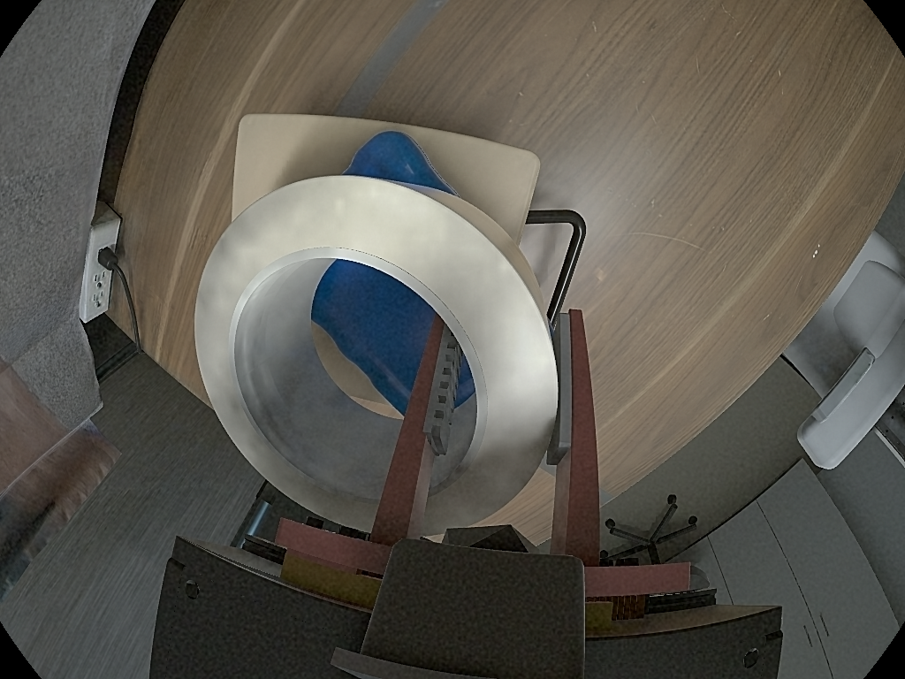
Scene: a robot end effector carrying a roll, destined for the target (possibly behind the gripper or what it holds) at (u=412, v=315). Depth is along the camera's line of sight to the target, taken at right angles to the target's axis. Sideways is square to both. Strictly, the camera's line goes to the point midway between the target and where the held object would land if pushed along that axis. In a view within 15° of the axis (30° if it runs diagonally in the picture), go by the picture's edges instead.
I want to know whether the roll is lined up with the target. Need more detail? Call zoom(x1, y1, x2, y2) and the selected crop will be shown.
zoom(170, 80, 690, 600)
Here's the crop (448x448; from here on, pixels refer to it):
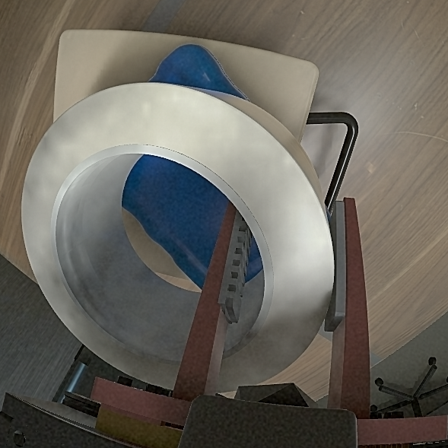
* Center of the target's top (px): (208, 202)
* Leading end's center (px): (195, 223)
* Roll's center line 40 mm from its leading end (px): (158, 263)
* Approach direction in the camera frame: [0.08, -0.46, 0.88]
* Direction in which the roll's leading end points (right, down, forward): [0.18, -0.35, 0.92]
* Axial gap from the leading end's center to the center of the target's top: 14.3 mm
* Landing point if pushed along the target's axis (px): (201, 210)
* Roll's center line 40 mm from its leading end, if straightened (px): (170, 276)
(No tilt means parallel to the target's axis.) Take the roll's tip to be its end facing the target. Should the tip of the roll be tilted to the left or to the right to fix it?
The tip should be tilted to the left.
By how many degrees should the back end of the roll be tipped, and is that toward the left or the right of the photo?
8°, toward the right.
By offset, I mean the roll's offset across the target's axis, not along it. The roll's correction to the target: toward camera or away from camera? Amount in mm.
Toward camera, 5.4 mm.
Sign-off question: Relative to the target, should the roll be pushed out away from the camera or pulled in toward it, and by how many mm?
In toward the camera, 5.4 mm
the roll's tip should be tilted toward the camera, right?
yes
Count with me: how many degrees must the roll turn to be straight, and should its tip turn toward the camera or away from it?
3 degrees, toward the camera.
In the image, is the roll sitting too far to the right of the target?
No
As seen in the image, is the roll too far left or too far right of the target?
Too far left
